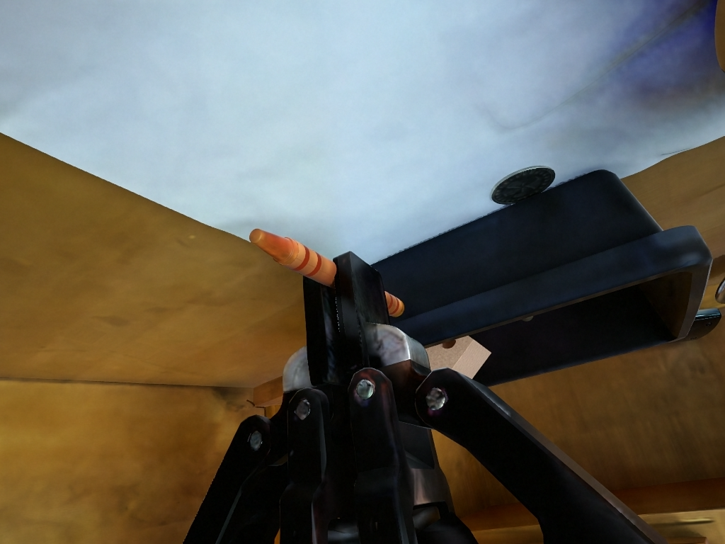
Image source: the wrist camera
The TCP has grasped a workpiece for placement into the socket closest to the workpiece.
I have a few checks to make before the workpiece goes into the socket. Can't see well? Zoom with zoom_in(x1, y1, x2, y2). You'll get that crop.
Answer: zoom_in(380, 270, 500, 390)
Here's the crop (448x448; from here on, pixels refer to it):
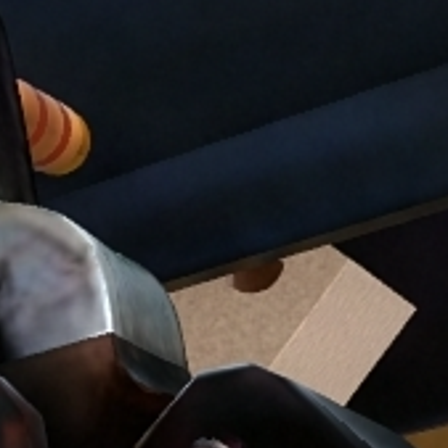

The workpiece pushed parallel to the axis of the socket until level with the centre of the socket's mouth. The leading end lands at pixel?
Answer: (259, 266)

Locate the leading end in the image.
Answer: (59, 142)

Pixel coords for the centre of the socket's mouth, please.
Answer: (250, 259)

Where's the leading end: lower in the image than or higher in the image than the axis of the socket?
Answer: Lower

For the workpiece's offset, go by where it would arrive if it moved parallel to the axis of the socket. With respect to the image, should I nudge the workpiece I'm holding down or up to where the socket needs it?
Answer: up

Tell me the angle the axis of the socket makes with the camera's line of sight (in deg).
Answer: 20

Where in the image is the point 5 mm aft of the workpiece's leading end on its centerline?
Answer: (40, 133)

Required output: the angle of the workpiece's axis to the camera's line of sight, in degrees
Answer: 27

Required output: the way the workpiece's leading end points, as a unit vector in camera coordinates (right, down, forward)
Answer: [0.47, 0.28, 0.83]

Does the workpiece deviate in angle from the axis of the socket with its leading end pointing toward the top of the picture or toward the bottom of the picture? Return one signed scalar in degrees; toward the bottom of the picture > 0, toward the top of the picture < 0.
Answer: -2

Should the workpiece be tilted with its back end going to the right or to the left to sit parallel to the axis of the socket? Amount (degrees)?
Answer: 1° right
